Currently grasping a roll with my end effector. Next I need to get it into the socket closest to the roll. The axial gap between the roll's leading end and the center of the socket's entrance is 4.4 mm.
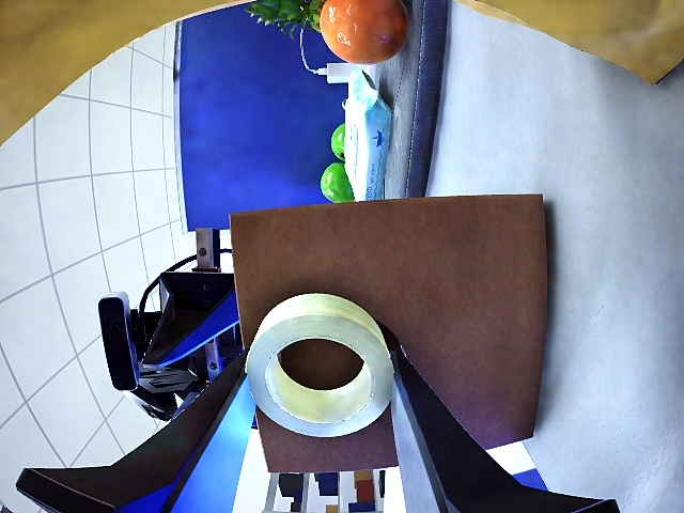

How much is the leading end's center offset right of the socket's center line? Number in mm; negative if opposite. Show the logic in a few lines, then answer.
Leading end at [320, 354], socket at [342, 374]
Gap along the axis ≈ 4.4 mm
Pushed straight in, it lands at [321, 350]
Its miss has a component of 22.6 px left
Scale that way ≈ 2.77 px/mm
Offset = 22.6 / 2.77 = 8.2 mm
Final answer: -8.2
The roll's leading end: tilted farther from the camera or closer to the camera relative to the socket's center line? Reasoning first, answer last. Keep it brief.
If it were straight, the roll would be seen about 20° from end-on
It's seen about 30° from end-on
Its rear end leans 30 - 20 = 10° farther from the camera, so its leading end points closer to the camera
Final answer: Closer
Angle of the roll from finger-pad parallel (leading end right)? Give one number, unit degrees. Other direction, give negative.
-2
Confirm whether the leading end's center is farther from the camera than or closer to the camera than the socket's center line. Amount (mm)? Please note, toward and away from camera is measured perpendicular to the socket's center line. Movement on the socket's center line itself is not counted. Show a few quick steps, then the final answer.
Leading end at [320, 354], socket at [342, 374]
Gap along the axis ≈ 4.4 mm
Pushed straight in, it lands at [321, 350]
Its miss has a component of 23.0 px closer to the camera
Scale that way ≈ 2.53 px/mm
Offset = 23.0 / 2.53 = 9.1 mm
Final answer: 9.1 mm closer
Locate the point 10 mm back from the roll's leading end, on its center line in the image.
[319, 370]
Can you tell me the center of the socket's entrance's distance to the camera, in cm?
12.2 cm
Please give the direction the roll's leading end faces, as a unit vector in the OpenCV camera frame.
[-0.02, -0.23, 0.97]
